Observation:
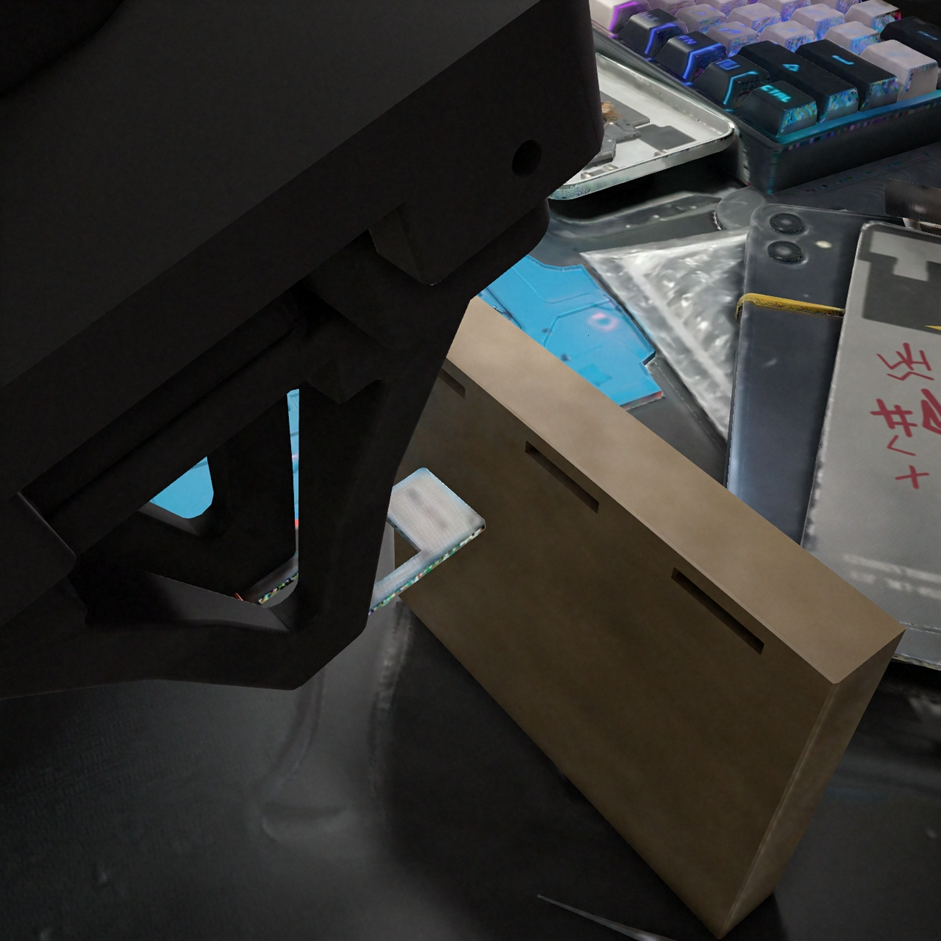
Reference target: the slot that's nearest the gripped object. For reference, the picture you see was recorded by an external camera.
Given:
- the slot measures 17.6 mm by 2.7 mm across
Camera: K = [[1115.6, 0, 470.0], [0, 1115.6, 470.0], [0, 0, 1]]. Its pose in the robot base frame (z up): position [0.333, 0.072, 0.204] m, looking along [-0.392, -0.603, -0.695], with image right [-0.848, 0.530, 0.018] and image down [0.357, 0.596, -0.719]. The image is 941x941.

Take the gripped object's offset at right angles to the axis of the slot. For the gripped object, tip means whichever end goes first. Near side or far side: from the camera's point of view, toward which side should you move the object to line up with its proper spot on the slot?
Near side

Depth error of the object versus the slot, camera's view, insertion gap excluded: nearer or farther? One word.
farther

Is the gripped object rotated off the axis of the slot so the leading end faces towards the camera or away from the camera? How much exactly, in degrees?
towards, 8°

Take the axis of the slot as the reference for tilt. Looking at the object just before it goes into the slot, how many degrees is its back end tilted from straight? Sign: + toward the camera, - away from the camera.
-8°

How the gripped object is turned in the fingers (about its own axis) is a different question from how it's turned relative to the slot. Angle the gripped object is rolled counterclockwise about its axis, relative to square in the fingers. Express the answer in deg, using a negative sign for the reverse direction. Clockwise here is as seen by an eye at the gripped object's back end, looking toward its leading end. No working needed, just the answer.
-1

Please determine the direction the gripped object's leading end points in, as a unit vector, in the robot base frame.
[-0.98, -0.10, 0.17]

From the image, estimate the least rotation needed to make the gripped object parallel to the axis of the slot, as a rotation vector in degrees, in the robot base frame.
[1, -10, 0]
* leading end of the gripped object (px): (456, 494)
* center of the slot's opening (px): (560, 476)
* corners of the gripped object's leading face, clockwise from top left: (425, 464), (487, 522), (488, 527), (427, 469)
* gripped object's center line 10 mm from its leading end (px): (405, 530)
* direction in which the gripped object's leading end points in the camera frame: [0.78, -0.53, 0.33]
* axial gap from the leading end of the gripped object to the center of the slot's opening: 16.5 mm
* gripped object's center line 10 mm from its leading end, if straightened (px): (404, 523)
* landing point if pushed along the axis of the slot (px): (536, 451)
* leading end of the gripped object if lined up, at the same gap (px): (481, 521)
